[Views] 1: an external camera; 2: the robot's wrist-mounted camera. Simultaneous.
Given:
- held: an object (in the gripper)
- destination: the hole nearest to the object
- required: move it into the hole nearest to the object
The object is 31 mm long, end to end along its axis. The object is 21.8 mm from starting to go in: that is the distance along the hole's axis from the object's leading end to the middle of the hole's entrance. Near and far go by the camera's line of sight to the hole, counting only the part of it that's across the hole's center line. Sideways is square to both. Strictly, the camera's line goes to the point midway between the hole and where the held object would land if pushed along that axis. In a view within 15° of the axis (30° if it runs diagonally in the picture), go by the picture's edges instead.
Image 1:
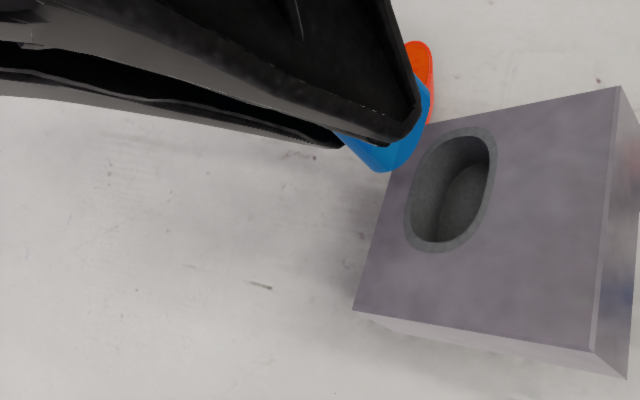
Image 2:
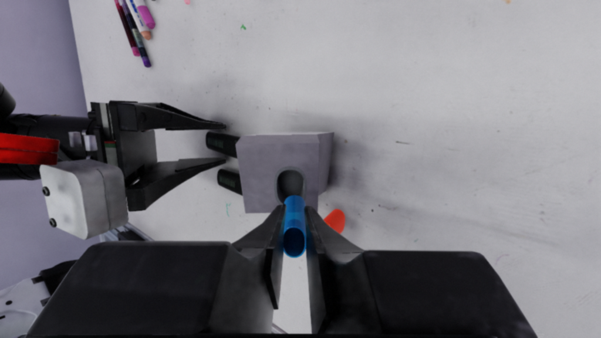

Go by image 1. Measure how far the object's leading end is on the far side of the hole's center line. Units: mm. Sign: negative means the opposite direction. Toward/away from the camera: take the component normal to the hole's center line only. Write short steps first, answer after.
Image 1: leading end at [398, 128], hole at [448, 187]
Image 2: leading end at [294, 210], hole at [290, 188]
Let g be the gap along the axis, d the offset away from image 1's camera, and s the offset downward in image 1
s ≈ -2.3 mm
In image 1 it looks 19.3 mm out along the axis: 0.68 g + 0.73 d + 0.01 s = 19.3
In image 2 it looks 3.5 mm across the axis (right is positive): 0.8 d + 0.61 s = 3.5
Solving: g = 21.8 mm, d = 6.1 mm
=> 6.1

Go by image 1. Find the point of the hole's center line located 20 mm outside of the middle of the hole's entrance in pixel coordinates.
[407, 149]

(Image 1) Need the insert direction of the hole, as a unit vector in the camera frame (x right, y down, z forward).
[0.67, 0.45, 0.59]

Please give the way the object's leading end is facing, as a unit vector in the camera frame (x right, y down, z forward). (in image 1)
[0.65, 0.49, 0.59]

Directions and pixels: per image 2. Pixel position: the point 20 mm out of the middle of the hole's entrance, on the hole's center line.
[290, 202]

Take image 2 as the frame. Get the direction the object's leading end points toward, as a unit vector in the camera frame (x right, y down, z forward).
[-0.01, -0.47, 0.88]

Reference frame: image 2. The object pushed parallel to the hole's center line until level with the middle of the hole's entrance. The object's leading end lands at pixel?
[294, 194]

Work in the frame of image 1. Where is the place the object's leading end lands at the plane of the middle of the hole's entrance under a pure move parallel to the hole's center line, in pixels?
[442, 170]
